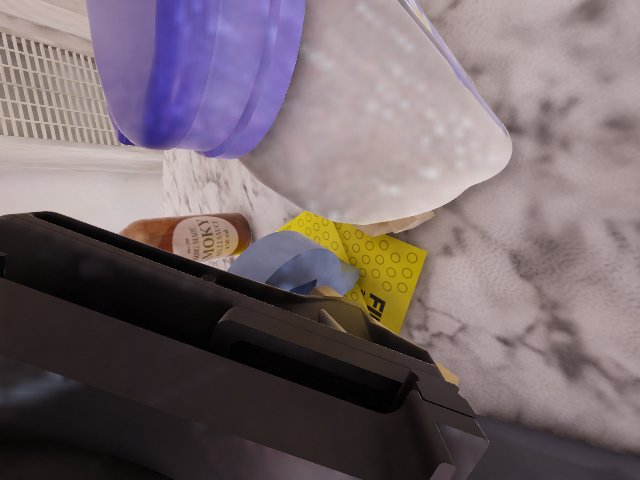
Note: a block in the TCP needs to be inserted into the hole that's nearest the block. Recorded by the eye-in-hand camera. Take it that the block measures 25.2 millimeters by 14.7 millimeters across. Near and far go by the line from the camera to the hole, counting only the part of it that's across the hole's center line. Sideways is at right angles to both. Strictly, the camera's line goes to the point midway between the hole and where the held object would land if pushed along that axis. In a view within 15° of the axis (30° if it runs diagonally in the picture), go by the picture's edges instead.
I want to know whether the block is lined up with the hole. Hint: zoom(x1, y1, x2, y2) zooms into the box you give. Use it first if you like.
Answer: zoom(250, 250, 350, 350)
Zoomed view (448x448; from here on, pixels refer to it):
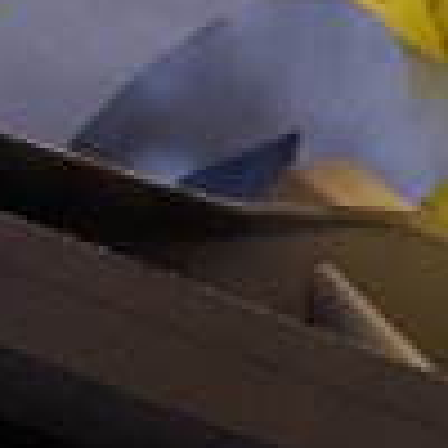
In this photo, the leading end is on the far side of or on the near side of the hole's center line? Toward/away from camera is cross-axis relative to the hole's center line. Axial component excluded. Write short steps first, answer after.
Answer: Leading end at (274, 247), hole at (221, 256)
Gap along the axis ≈ 2.0 mm
Pushed straight in, it lands at (263, 238)
Its miss has a component of 21.9 px to the far side
Scale that way ≈ 4.01 px/mm
Offset = 21.9 / 4.01 = 5.5 mm
=> Far side
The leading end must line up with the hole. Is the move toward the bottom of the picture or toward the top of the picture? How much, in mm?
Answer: Down, 5.0 mm
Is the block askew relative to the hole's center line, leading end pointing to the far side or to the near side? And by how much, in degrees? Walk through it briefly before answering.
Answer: If it were straight, the block would be seen about 61° from end-on
It's seen about 65° from end-on
Its back end leans 65 - 61 = 4° to the far side, so its leading end points to the near side
=> Near side, 4°
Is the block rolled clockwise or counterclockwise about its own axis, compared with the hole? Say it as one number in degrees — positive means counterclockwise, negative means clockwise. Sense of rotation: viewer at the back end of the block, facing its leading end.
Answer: -19
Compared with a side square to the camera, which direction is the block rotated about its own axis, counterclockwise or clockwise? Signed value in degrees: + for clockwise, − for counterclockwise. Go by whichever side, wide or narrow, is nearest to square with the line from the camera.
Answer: -26
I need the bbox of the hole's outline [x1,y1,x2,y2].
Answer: [140, 129, 301, 385]
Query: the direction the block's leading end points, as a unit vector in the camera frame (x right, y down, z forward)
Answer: [-0.73, -0.43, 0.53]
